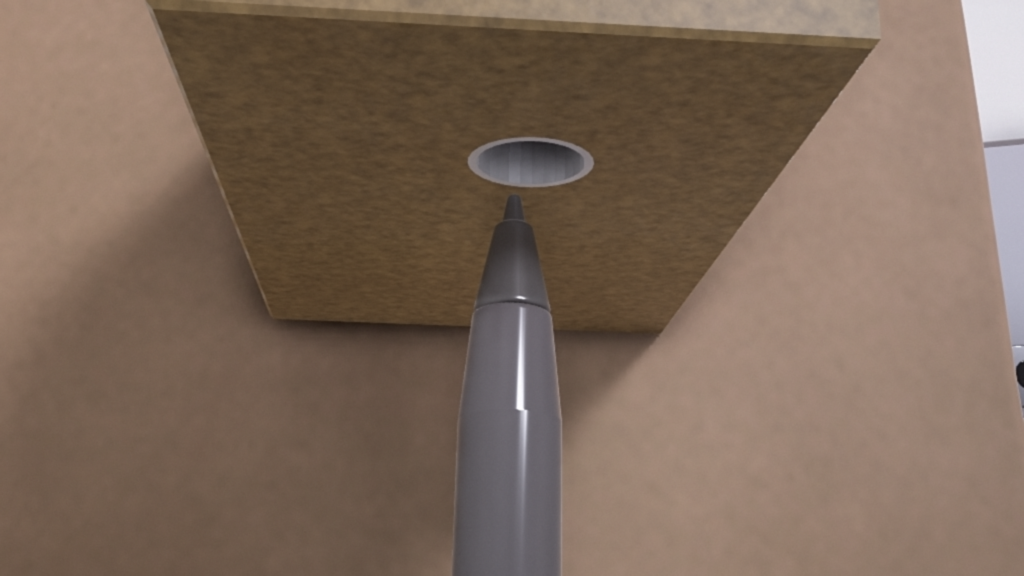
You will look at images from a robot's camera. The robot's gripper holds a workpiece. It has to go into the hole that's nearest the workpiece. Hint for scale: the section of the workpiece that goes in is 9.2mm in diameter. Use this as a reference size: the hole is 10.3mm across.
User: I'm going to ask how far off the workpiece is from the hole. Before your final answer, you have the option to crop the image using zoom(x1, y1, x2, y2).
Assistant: zoom(300, 100, 720, 520)
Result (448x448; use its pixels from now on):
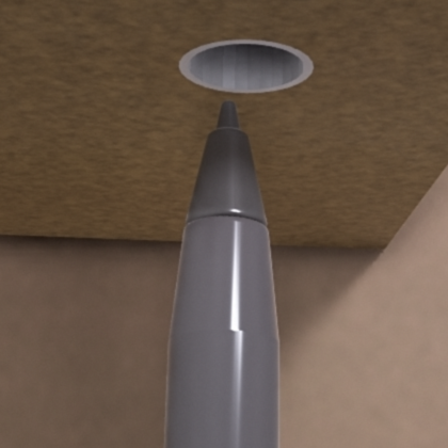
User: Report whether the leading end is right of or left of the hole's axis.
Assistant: Left
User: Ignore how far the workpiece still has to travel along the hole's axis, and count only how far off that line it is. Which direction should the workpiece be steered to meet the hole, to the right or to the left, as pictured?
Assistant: It should be steered to the right.
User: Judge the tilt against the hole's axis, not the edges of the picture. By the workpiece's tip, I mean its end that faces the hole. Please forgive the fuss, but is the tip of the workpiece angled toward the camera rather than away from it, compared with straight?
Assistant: No
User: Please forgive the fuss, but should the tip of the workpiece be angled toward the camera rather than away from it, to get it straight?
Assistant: Yes
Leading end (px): [228, 100]
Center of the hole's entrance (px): [246, 67]
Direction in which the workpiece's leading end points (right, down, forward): [0.02, -0.94, 0.34]
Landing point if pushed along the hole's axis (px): [229, 67]
